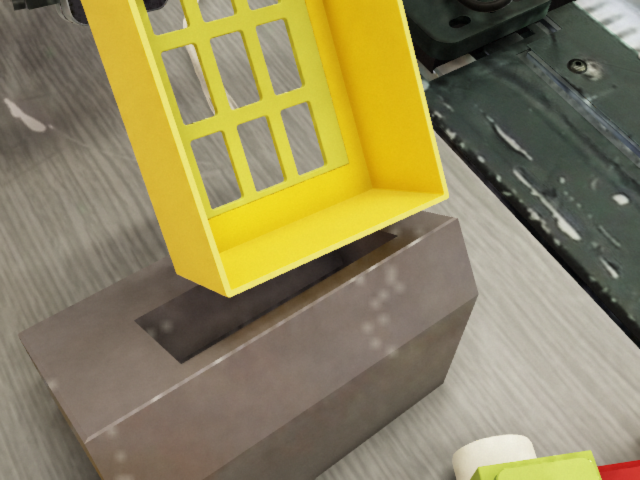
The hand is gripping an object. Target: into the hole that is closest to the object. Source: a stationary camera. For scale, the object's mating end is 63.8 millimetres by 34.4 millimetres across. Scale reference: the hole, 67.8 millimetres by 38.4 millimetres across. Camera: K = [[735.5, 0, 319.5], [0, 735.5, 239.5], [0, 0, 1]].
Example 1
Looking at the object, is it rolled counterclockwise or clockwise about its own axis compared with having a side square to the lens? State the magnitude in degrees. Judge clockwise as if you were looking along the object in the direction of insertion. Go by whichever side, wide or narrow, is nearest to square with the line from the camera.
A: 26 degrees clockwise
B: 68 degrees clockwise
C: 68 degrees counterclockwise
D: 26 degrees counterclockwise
D
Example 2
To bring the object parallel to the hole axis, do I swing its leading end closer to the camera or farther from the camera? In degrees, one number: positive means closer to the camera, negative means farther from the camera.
-6
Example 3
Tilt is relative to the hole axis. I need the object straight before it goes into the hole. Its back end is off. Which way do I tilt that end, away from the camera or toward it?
Toward the camera.
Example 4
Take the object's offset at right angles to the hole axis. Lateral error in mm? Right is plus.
15.7 mm
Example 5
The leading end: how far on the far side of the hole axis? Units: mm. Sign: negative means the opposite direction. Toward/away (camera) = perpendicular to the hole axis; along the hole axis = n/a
-14.4
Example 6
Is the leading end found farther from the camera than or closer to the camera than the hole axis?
Closer
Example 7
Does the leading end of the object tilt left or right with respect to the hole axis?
Left
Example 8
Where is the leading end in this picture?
[312, 237]
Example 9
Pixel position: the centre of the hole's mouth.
[264, 278]
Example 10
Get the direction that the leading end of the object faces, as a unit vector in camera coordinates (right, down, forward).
[0.27, 0.93, 0.26]
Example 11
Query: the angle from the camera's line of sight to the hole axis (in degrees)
67 degrees
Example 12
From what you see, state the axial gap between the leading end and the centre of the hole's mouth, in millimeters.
12.0 mm
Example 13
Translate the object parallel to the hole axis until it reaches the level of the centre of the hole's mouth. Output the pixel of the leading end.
[327, 278]
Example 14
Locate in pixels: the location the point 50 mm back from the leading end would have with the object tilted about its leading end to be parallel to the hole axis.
[243, 42]
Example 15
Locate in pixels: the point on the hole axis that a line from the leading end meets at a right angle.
[249, 240]
